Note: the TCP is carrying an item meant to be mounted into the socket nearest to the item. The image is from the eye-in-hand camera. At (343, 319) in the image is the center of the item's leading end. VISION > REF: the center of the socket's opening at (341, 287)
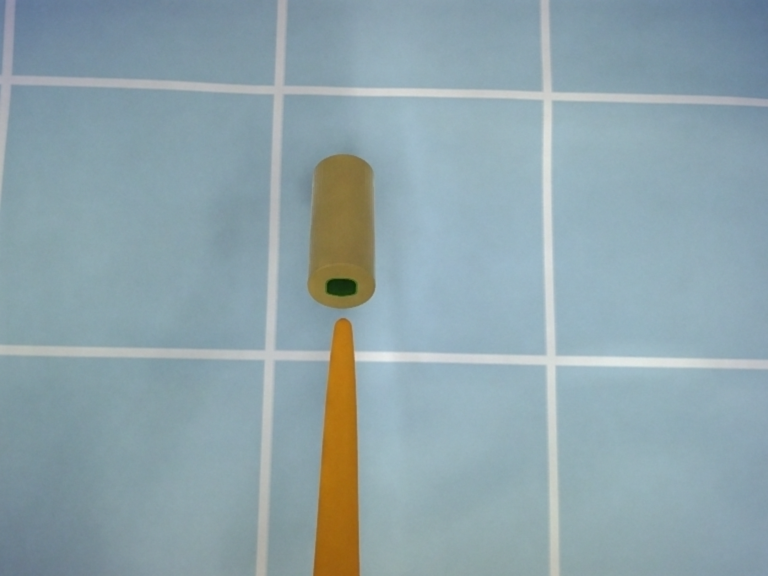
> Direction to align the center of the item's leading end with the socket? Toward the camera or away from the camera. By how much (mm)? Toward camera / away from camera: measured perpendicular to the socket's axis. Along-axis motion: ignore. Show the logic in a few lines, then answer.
Leading end at (343, 319), socket at (341, 287)
Gap along the axis ≈ 5.4 mm
Pushed straight in, it lands at (343, 301)
Its miss has a component of 13.9 px away from the camera
Scale that way ≈ 2.68 px/mm
Offset = 13.9 / 2.68 = 5.2 mm
So: Toward, 5.2 mm
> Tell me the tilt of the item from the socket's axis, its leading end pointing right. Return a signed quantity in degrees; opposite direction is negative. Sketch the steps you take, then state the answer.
Leading end at (343, 319)
50 mm back along its center line: (337, 518)
If it were straight, that would be at (339, 516)
The difference has a component of 2.0 px left
At about 5.01 px/mm, that's 2.0 / 5.01 = 0.4 mm
Its tail end leans asin(0.4 / 50) = 0° that way
So: 0
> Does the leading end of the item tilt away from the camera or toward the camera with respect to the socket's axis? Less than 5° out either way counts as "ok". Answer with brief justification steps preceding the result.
If it were straight, the item would be seen about 52° from end-on
It's seen about 53° from end-on
Its tail end leans 53 - 52 = 1° away from the camera, so its leading end points toward the camera
So: ok
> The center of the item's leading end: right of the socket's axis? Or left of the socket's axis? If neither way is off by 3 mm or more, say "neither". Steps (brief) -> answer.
Leading end at (343, 319), socket at (341, 287)
Gap along the axis ≈ 5.4 mm
Pushed straight in, it lands at (343, 301)
Its miss has a component of 2.5 px right
Scale that way ≈ 4.21 px/mm
Offset = 2.5 / 4.21 = 0.6 mm
So: neither
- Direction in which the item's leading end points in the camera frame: [-0.01, -0.77, 0.63]
